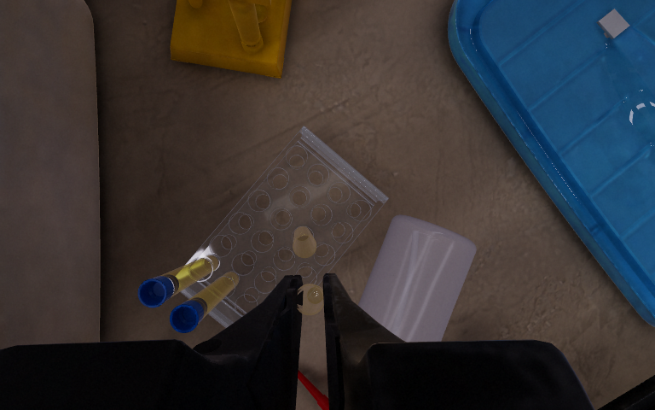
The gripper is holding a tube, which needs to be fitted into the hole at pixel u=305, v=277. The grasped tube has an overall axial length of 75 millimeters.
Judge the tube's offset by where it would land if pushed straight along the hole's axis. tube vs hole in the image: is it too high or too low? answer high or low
low

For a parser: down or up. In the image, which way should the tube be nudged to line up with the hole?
up

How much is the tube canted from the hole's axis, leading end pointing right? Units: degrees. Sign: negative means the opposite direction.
+5

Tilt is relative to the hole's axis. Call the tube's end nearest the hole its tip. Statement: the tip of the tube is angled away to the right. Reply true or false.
true

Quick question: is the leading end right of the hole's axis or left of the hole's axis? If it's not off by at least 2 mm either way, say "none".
right

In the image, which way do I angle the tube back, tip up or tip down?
Tip up

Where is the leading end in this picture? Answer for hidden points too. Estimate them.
(315, 295)

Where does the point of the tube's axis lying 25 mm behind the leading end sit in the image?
(314, 296)

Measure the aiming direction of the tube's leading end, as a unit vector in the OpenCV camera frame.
[0.00, 0.24, 0.97]

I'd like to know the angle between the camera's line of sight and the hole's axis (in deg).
12

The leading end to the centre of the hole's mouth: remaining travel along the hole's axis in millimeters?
Can't tell exactly from nearly end-on: probably 0 to 23 mm. A side view would help.

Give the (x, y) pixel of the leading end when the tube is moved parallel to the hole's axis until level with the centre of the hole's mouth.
(314, 290)
